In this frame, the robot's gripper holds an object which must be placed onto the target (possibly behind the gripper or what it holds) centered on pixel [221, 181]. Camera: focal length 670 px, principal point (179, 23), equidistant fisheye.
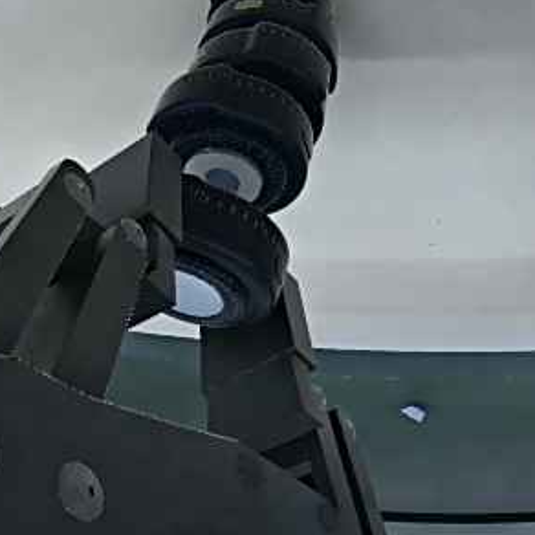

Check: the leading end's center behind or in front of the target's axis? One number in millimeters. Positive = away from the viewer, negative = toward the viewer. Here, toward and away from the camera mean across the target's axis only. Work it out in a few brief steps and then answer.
Leading end at (203, 232), target at (221, 181)
Gap along the axis ≈ 10.7 mm
Pushed straight on, it lands at (218, 187)
Its miss has a component of 5.9 px away from the viewer
Scale that way ≈ 3.61 px/mm
Offset = 5.9 / 3.61 = 1.6 mm
Answer: 1.6

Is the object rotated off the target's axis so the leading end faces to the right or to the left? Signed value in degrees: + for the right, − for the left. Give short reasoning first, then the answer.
Leading end at (203, 232)
10 mm back along its center line: (183, 279)
If it were straight, that would be at (188, 279)
The difference has a component of 4.6 px to the left
At about 6.23 px/mm, that's 4.6 / 6.23 = 0.7 mm
Its back end leans asin(0.7 / 10) = 4° that way, so its leading end points to the right
Answer: 4

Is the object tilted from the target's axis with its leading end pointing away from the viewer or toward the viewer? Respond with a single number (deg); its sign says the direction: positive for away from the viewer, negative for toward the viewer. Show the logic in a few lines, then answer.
If it were straight, the object would be seen about 54° from end-on
It's seen about 57° from end-on
Its back end leans 57 - 54 = 3° away from the viewer, so its leading end points toward the viewer
Answer: -3

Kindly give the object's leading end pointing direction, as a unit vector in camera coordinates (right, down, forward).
[0.35, -0.58, 0.74]

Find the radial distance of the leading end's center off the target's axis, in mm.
1.7
